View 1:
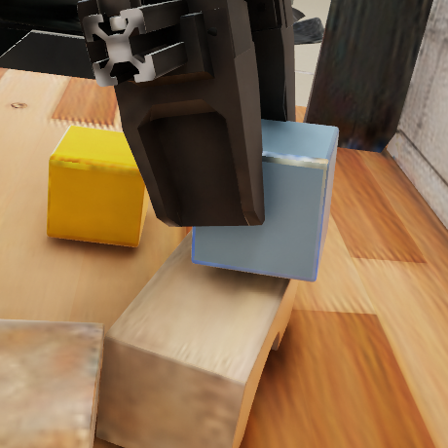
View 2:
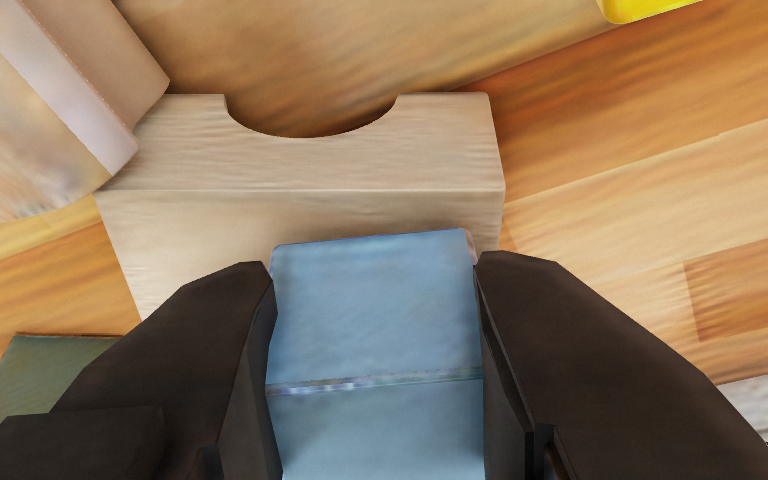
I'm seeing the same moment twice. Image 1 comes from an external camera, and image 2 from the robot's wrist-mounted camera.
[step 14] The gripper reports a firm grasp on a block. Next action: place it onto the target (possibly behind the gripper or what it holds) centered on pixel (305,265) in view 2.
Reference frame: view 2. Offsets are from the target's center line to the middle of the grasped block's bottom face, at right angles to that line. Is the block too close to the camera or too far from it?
Too far
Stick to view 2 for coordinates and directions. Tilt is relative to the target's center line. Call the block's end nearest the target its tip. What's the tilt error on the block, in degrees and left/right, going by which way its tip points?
2° left
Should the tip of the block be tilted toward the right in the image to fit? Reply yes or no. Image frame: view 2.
yes
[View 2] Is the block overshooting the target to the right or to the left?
right
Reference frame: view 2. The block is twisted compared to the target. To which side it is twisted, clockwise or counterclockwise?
Counterclockwise
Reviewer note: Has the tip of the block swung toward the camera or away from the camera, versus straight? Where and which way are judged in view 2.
The tip has swung 7° away from the camera.
